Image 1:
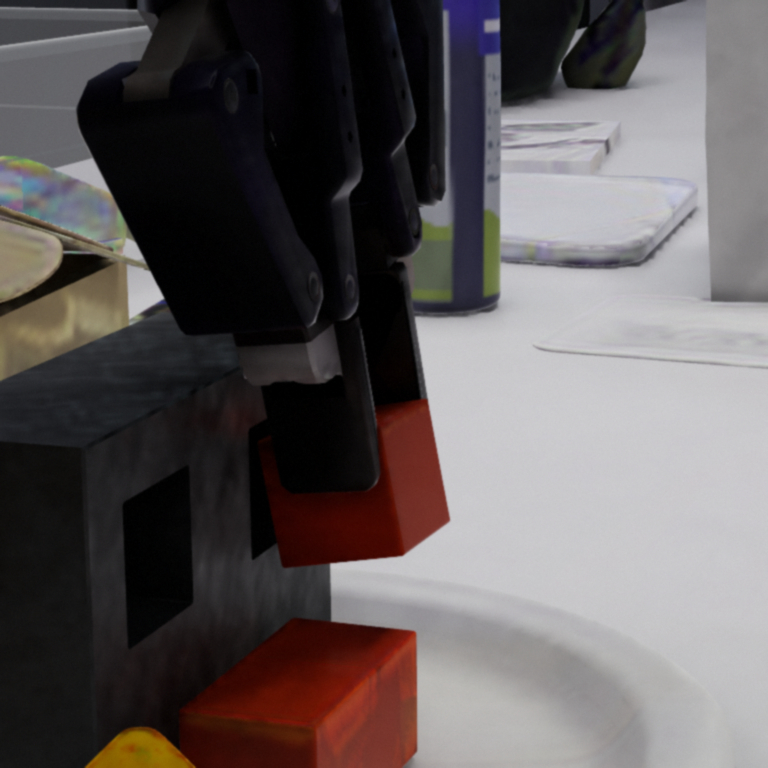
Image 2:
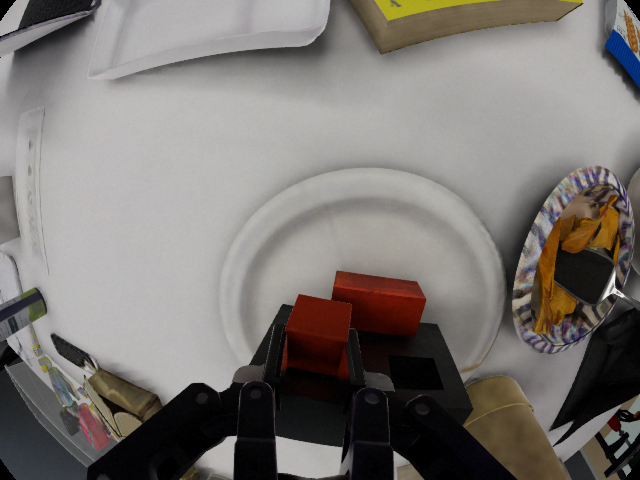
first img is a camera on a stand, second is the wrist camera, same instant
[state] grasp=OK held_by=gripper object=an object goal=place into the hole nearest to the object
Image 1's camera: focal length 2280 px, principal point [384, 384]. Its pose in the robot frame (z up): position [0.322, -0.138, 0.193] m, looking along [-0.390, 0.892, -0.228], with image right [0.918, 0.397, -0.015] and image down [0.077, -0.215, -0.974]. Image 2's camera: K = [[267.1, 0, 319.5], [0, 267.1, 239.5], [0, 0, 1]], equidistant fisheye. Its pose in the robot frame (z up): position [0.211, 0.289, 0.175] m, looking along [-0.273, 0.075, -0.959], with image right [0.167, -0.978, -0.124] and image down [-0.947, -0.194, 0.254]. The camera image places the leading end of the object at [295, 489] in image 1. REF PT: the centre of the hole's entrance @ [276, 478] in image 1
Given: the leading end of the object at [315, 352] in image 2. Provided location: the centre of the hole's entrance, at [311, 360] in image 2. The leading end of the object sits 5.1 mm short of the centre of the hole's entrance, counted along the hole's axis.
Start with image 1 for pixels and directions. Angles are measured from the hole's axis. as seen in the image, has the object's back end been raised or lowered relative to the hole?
it's been raised.
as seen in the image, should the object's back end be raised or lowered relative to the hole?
it should be lowered.
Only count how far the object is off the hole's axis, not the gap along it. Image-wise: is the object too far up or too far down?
Too far down
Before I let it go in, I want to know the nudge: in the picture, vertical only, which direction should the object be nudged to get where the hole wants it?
Up
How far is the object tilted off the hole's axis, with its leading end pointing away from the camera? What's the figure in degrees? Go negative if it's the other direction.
4.8
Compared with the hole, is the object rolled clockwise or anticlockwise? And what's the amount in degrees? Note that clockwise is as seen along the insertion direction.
clockwise, 1.0°
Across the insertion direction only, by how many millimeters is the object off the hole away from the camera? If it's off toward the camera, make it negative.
-1.2 mm
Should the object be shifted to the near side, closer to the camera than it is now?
No
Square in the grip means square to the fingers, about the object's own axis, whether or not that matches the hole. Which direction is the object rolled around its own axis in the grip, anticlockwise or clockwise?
clockwise
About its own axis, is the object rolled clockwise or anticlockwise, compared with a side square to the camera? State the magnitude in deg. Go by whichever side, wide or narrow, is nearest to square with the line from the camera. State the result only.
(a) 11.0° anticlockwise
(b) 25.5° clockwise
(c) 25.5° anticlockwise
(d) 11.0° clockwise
a
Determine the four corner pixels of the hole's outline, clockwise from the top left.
[248, 429], [301, 398], [303, 523], [251, 561]
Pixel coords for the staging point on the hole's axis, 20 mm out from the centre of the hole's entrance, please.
[363, 485]
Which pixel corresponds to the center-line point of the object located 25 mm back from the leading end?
[401, 477]
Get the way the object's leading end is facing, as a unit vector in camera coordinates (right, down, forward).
[-0.91, 0.12, 0.40]
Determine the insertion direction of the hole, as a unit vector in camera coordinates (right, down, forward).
[-0.94, -0.06, 0.33]
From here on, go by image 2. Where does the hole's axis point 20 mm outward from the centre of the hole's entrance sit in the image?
[314, 332]
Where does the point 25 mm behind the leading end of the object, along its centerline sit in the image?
[320, 320]
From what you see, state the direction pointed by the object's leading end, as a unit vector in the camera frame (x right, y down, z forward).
[-0.11, 0.89, 0.45]
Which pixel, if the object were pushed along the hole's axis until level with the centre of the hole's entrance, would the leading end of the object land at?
[314, 359]
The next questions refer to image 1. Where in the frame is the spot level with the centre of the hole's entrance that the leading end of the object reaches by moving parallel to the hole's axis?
[274, 487]
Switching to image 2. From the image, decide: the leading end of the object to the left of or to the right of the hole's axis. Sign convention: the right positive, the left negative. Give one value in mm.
1.8
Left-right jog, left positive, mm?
1.8 mm
